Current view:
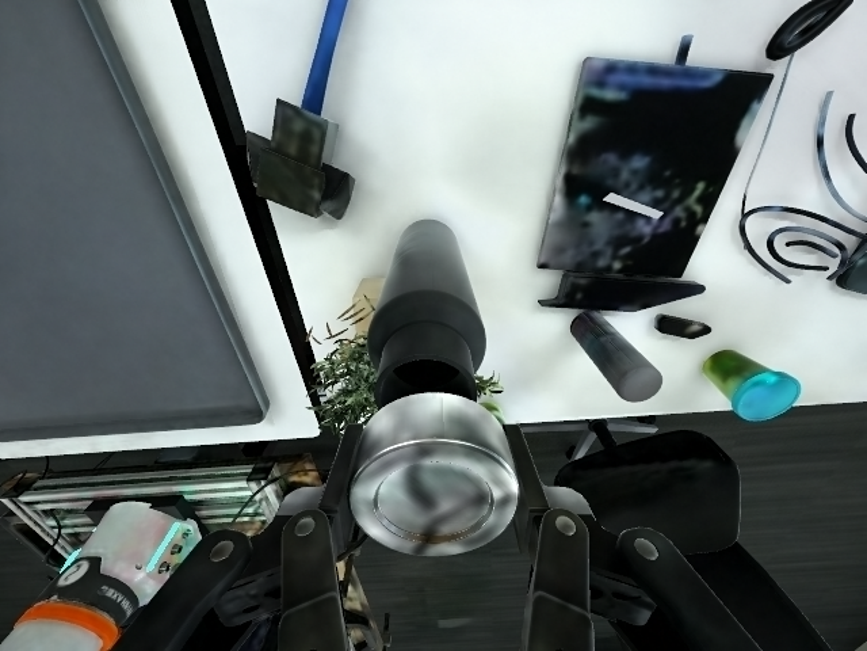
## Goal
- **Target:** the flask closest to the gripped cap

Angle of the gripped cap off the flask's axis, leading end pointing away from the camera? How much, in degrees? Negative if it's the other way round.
3

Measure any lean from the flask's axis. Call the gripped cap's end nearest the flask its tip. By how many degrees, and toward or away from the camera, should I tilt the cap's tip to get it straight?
3 degrees, toward the camera.

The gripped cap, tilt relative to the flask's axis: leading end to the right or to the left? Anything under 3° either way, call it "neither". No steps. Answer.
neither

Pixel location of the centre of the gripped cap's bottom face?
x=433, y=451

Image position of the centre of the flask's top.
x=425, y=397

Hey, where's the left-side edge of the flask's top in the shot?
x=373, y=397

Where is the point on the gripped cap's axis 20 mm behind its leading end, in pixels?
x=433, y=498

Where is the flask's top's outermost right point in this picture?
x=478, y=397

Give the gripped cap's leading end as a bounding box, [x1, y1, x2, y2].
[359, 391, 506, 501]

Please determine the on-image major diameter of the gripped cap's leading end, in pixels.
147 px

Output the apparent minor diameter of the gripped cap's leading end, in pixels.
110 px

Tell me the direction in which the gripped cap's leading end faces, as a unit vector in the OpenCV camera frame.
[-0.01, -0.42, 0.91]

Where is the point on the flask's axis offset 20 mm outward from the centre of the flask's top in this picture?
x=425, y=429

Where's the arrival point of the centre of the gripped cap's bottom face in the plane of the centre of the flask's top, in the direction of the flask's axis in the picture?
x=432, y=397
